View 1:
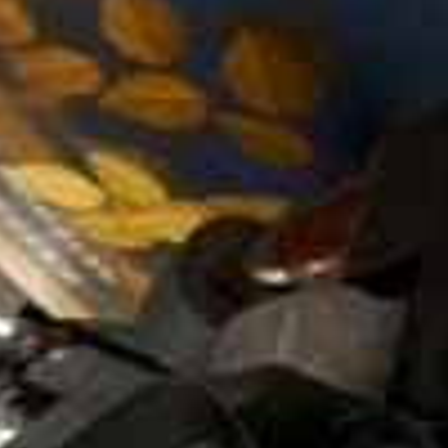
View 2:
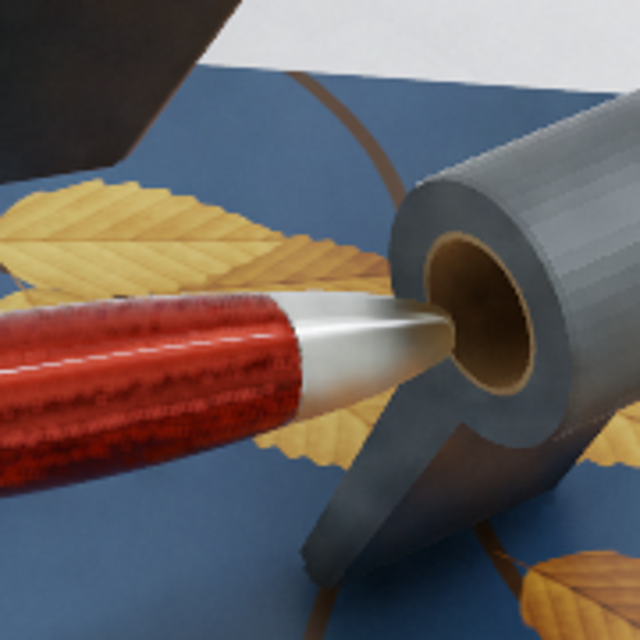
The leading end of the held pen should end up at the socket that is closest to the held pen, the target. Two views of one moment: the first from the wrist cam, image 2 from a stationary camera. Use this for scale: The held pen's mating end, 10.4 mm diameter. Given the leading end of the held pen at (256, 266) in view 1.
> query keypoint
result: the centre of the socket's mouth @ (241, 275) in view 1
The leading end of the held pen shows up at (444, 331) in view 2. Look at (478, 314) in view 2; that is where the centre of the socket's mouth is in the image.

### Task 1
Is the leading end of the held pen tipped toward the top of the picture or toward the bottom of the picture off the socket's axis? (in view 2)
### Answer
Down
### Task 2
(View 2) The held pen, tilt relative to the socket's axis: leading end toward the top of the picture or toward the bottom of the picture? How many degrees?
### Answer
Down, 12°
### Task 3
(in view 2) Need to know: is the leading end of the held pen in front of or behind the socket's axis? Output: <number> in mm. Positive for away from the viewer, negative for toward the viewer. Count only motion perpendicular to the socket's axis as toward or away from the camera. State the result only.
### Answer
+2.1
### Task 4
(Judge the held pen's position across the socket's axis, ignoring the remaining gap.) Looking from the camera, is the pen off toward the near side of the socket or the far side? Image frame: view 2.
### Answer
Far side
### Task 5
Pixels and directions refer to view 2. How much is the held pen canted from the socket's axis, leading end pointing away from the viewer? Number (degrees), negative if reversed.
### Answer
-1
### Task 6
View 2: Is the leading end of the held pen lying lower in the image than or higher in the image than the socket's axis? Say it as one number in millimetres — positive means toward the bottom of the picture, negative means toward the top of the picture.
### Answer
+0.1
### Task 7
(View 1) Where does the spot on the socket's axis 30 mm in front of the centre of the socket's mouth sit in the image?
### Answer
(311, 202)
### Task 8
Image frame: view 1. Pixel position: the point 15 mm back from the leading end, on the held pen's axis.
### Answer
(300, 250)
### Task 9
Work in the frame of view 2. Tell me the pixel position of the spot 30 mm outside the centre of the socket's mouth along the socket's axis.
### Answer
(159, 454)
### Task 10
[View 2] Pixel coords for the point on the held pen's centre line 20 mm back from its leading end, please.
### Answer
(212, 370)
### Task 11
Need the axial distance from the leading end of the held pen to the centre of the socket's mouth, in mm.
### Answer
2.1 mm
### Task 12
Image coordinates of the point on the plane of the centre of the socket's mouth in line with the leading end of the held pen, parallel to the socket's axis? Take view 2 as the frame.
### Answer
(465, 321)
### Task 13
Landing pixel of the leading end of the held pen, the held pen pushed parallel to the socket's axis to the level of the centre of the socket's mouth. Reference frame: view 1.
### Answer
(252, 270)
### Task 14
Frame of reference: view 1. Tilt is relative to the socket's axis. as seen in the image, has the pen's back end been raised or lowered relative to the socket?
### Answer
it's been lowered.
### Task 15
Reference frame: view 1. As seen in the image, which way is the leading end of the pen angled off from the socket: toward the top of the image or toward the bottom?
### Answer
top
